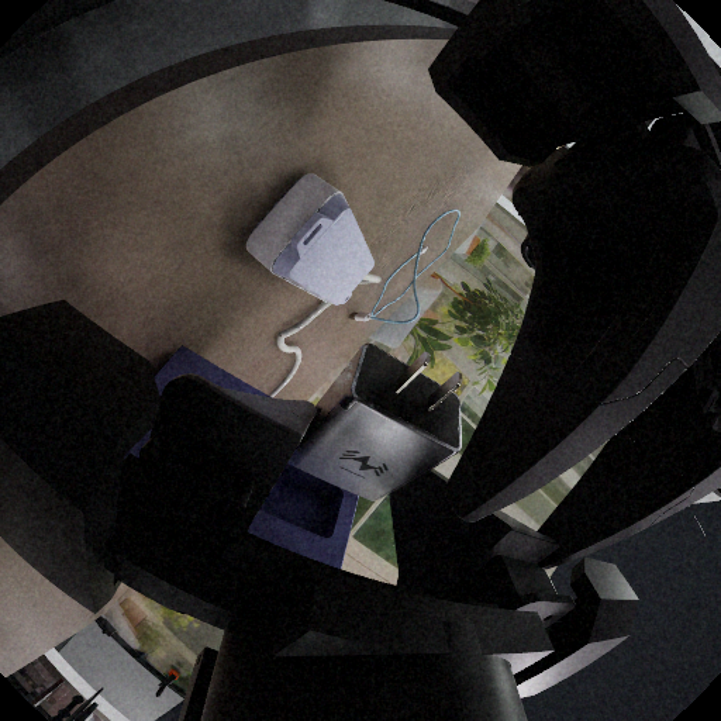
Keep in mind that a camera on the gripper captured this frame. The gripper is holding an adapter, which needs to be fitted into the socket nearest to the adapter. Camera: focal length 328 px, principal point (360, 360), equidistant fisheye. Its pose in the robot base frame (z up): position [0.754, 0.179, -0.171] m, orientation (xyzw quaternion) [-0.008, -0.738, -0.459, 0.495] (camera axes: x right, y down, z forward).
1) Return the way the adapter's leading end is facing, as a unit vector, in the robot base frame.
[0.07, 1.00, -0.01]
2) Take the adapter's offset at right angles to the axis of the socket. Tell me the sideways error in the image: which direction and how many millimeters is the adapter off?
Right, 8.9 mm
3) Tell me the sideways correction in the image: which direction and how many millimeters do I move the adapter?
Left, 8.9 mm
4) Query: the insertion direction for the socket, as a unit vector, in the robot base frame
[0.08, 1.00, 0.00]
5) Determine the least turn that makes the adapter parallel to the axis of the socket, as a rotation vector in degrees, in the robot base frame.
[1, 0, 0]
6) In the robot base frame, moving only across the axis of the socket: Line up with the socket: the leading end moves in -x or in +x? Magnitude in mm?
+x, 13.9 mm
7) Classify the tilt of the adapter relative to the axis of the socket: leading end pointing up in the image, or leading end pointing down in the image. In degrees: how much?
up, 1 degree
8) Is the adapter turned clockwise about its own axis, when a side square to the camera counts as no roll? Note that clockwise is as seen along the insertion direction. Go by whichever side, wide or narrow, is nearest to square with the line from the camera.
no
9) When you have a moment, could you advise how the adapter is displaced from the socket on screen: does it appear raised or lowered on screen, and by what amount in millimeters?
Raised, 10.9 mm
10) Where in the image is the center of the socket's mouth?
(298, 497)
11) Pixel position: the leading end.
(341, 459)
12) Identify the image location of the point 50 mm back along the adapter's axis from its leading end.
(410, 398)
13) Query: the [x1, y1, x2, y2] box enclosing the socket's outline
[245, 453, 344, 540]
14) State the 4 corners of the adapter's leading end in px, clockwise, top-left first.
(307, 413), (386, 453), (377, 504), (287, 464)
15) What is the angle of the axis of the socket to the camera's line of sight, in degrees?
26 degrees
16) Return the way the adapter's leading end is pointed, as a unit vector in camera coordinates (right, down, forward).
[-0.49, 0.60, 0.63]
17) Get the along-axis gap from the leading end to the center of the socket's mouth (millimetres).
27.7 mm
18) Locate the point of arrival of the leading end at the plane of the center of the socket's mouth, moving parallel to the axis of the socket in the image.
(317, 480)
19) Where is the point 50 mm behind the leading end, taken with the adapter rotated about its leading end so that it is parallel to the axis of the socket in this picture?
(408, 397)
